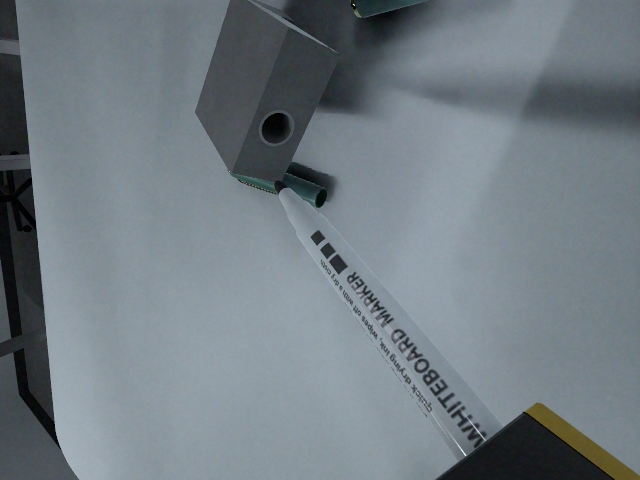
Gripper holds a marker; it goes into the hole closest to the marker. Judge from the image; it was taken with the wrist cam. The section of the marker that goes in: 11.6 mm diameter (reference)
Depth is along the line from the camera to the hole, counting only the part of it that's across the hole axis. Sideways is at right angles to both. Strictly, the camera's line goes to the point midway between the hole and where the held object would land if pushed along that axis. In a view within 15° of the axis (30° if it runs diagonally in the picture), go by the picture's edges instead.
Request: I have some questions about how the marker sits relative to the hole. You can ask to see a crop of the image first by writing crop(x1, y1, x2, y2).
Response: crop(190, 100, 390, 300)
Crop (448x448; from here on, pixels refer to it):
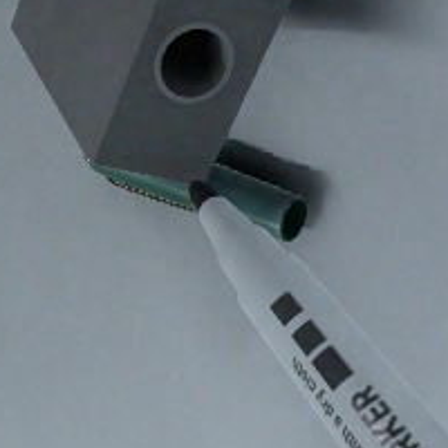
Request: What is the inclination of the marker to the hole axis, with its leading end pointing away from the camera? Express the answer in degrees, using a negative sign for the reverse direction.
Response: -1
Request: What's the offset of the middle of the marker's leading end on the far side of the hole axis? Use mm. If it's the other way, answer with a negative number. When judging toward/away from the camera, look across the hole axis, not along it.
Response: 11.6
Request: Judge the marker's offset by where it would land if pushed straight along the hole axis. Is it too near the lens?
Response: No
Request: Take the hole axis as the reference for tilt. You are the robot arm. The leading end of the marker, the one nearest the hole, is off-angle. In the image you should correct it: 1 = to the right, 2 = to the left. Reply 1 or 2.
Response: 1
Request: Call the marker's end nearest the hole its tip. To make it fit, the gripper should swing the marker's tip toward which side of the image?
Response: Right
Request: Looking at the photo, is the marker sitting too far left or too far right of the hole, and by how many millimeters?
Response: Too far left, 12.9 mm
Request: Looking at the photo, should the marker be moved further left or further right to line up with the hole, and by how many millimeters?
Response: Further right, 12.9 mm
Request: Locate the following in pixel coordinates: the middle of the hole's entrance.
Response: (194, 64)
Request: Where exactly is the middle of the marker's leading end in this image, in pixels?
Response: (192, 183)
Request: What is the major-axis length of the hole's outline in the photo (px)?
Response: 73 px
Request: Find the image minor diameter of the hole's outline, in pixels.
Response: 63 px
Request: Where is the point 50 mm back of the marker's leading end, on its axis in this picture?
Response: (341, 373)
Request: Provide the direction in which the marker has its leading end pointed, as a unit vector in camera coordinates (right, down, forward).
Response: [-0.48, -0.61, 0.63]
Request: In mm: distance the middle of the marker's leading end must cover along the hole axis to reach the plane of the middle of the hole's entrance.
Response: 9.9 mm
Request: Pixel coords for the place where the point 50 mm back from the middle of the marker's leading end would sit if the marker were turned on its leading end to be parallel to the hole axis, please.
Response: (331, 377)
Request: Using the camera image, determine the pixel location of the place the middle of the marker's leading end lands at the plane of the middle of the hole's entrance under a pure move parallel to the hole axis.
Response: (172, 154)
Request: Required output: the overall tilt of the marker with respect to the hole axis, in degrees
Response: 2°
